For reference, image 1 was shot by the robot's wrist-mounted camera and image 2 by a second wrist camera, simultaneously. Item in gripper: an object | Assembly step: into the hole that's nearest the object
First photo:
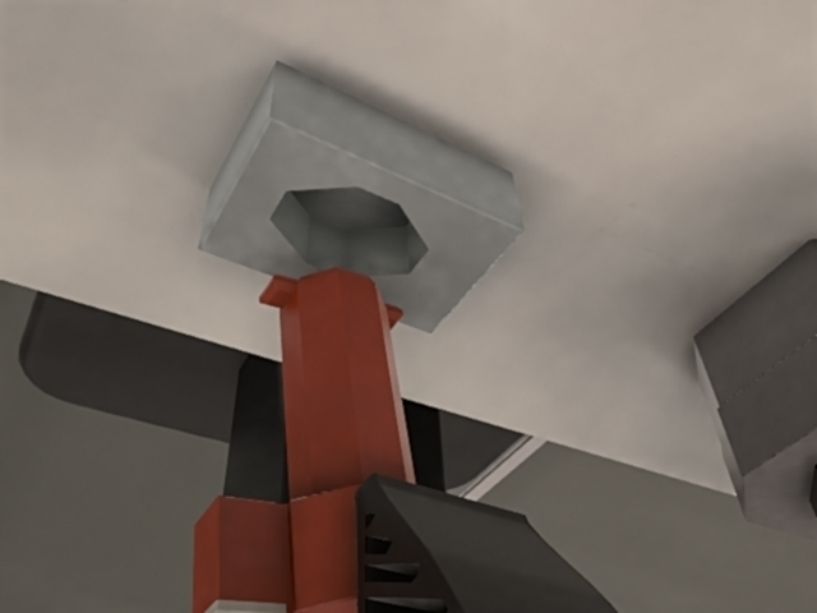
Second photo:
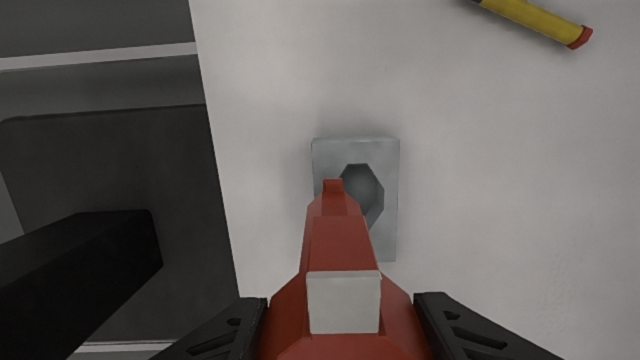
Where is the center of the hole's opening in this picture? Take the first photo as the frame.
[351, 234]

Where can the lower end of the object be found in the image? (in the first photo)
[332, 298]

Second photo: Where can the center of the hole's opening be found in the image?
[357, 200]

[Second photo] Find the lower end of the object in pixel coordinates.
[333, 210]

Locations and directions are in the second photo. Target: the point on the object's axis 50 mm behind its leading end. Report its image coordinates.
[339, 315]

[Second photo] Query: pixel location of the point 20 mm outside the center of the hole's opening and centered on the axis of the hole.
[363, 218]

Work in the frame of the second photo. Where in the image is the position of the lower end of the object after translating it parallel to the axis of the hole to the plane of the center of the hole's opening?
[332, 203]

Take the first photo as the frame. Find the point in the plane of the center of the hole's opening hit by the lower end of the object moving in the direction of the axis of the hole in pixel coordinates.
[333, 269]

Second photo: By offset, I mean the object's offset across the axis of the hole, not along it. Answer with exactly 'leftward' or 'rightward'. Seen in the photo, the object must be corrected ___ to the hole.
rightward

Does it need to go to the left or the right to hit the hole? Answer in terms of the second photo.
right

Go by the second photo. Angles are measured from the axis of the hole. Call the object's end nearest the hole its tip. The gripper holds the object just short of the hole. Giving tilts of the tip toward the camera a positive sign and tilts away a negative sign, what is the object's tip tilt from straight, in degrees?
+7°

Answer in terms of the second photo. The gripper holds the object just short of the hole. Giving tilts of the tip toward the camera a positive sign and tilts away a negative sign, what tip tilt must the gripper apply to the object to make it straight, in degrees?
-7°

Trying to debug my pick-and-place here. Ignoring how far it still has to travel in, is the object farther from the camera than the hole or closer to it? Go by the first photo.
Farther

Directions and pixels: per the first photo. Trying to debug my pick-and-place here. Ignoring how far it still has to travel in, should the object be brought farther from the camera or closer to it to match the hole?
Closer
